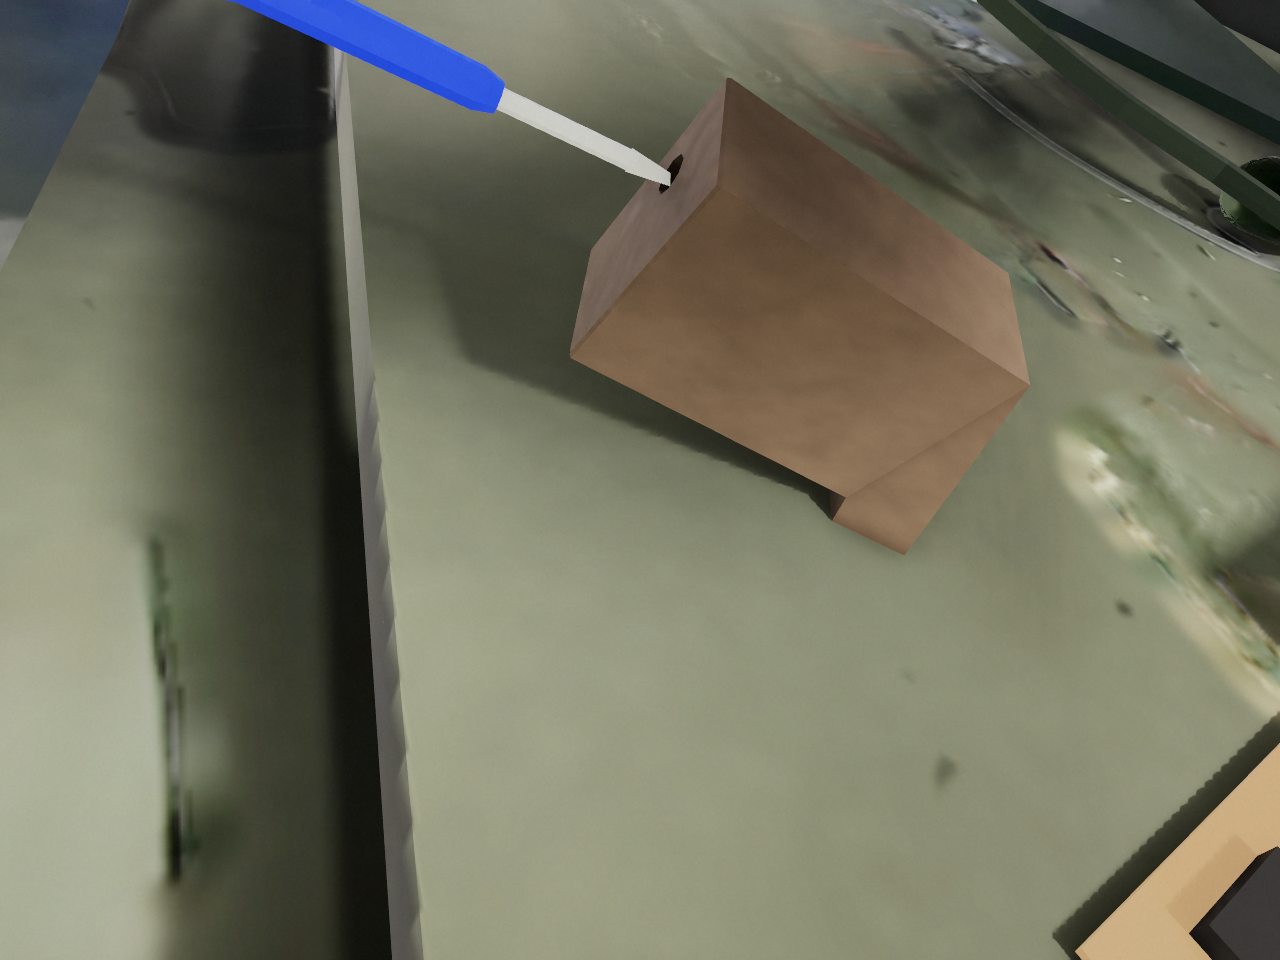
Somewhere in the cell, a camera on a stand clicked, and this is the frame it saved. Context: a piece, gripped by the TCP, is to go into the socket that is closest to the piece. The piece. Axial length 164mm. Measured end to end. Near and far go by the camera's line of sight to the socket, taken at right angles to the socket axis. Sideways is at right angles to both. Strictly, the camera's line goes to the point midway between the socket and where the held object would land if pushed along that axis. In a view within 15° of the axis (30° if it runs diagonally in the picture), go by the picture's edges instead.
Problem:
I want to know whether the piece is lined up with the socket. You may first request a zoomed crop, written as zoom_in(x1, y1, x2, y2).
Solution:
zoom_in(460, 60, 740, 340)
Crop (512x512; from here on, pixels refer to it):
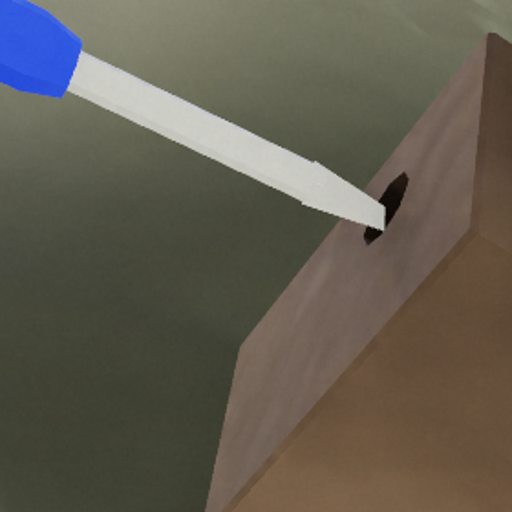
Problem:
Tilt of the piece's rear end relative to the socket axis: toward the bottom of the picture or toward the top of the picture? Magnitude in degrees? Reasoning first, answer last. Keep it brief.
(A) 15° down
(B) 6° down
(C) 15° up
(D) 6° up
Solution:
Leading end at [384, 218]
20 mm back along its center line: [157, 110]
If it were straight, that would be at [167, 82]
The difference has a component of 28.8 px toward the bottom of the picture
At about 13.77 px/mm, that's 28.8 / 13.77 = 2.1 mm
Its rear end leans asin(2.1 / 20) = 6° that way, so its leading end points toward the top of the picture
Answer: B
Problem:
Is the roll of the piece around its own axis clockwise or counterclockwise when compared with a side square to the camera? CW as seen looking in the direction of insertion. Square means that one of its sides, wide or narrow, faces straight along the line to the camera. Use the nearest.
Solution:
Clockwise
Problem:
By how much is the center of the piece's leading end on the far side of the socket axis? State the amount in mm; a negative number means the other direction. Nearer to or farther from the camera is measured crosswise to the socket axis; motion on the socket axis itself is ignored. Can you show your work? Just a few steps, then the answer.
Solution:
Leading end at [384, 218], socket at [385, 208]
Gap along the axis ≈ 1.5 mm
Pushed straight in, it lands at [399, 228]
Its miss has a component of 21.7 px to the near side
Scale that way ≈ 3.31 px/mm
Offset = 21.7 / 3.31 = 6.6 mm
Answer: -6.6
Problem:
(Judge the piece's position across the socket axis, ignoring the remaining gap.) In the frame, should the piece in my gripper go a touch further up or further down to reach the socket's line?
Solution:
up
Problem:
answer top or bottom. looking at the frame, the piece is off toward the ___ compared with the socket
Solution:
bottom
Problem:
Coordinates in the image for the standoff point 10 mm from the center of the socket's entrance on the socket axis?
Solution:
[285, 145]
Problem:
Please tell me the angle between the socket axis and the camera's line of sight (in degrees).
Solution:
75°
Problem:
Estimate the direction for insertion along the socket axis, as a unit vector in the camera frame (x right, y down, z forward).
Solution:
[0.84, 0.39, 0.39]
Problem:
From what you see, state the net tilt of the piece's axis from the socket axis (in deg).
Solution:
7°
